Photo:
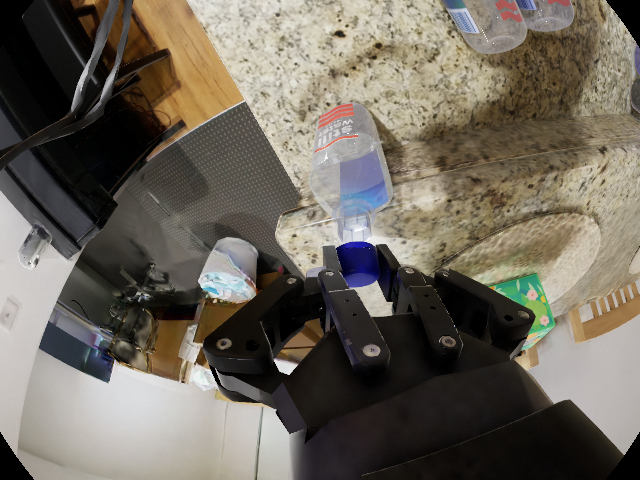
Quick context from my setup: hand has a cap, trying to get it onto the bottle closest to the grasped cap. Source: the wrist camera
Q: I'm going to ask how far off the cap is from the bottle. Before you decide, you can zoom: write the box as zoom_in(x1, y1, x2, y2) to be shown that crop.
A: zoom_in(310, 190, 420, 300)
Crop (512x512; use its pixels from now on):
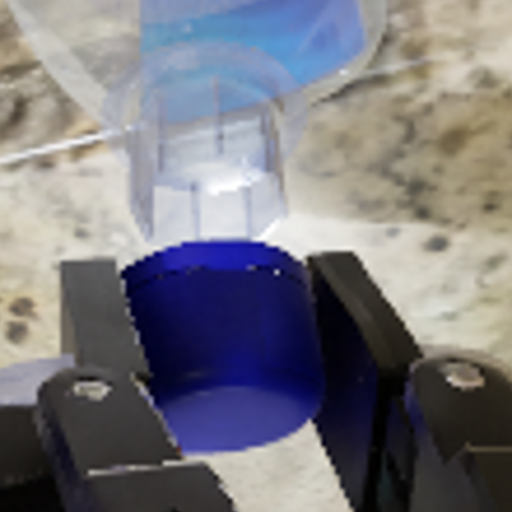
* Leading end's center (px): (208, 290)
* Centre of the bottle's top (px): (208, 210)
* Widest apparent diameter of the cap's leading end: 204 px
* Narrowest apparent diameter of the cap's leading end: 97 px
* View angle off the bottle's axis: 48.5 degrees
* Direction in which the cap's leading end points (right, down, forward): [-0.03, -0.85, 0.52]
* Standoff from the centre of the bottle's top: 12.7 mm
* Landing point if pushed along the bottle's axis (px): (205, 223)
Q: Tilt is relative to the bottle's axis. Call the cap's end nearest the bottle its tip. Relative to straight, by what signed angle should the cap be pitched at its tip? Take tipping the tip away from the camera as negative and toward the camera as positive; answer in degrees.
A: -9.3°
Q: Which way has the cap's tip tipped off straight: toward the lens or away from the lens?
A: Toward the lens, by 9.3°.
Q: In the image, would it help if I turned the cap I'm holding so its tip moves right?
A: Yes
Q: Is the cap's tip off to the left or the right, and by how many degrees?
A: The left, 3.5°
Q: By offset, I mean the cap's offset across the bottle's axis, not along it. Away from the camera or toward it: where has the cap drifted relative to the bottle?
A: Away from it
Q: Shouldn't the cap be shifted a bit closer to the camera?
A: Yes
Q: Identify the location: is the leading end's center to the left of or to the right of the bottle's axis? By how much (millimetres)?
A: Left, 0.6 mm
